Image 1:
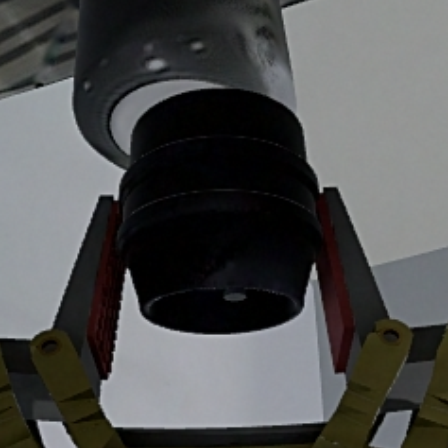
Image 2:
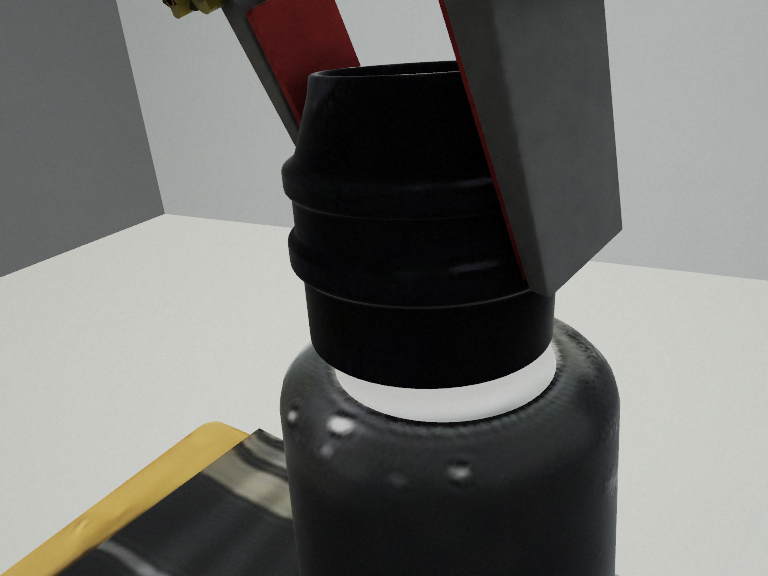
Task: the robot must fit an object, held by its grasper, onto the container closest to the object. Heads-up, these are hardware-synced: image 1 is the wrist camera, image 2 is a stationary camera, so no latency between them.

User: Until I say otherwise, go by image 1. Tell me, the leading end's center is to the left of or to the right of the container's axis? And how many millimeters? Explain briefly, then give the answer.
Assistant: Leading end at (217, 142), container at (184, 130)
Gap along the axis ≈ 1.3 mm
Pushed straight on, it lands at (217, 139)
Its miss has a component of 33.0 px to the right
Scale that way ≈ 2.93 px/mm
Offset = 33.0 / 2.93 = 11.3 mm
=> 11.3 mm right
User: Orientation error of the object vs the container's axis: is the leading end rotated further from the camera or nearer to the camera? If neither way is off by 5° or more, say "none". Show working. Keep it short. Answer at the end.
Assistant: Leading end at (217, 142)
50 mm back along its center line: (221, 279)
If it were straight, that would be at (219, 277)
The difference has a component of 1.5 px further from the camera
At about 1.27 px/mm, that's 1.5 / 1.27 = 1.2 mm
Its rear end leans asin(1.2 / 50) = 1° that way, so its leading end points nearer to the camera
=> none
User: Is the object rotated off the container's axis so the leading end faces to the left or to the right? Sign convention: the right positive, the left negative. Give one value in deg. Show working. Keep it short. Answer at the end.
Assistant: Leading end at (217, 142)
50 mm back along its center line: (221, 279)
If it were straight, that would be at (219, 277)
The difference has a component of 1.7 px to the right
At about 3.34 px/mm, that's 1.7 / 3.34 = 0.5 mm
Its rear end leans asin(0.5 / 50) = 1° that way, so its leading end points to the left
=> -1
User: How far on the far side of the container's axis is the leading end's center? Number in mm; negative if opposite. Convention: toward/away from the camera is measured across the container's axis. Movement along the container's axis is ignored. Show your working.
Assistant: Image 1: leading end at (217, 142), container at (184, 130)
Image 2: leading end at (429, 325), container at (441, 354)
Let g be the gap along the axis, d the offset away from image 1's camera, and s the offset to the right in image 1
s ≈ 11.3 mm
In image 1 it looks 3.7 mm out along the axis: 0.8 g + 0.61 d - 0.02 s = 3.7
In image 2 it looks -2.7 mm across the axis (right is positive): 0.81 d - 0.59 s = -2.7
Solving: g = 1.2 mm, d = 4.9 mm
=> 4.9
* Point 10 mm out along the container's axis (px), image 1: (183, 155)
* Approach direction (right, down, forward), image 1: [0.00, -0.81, 0.59]
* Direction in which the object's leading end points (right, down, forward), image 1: [-0.01, -0.82, 0.57]
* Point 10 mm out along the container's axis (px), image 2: (440, 315)
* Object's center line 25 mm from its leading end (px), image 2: (426, 229)
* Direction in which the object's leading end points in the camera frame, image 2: [0.06, 0.92, 0.39]
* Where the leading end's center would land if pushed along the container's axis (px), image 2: (430, 329)
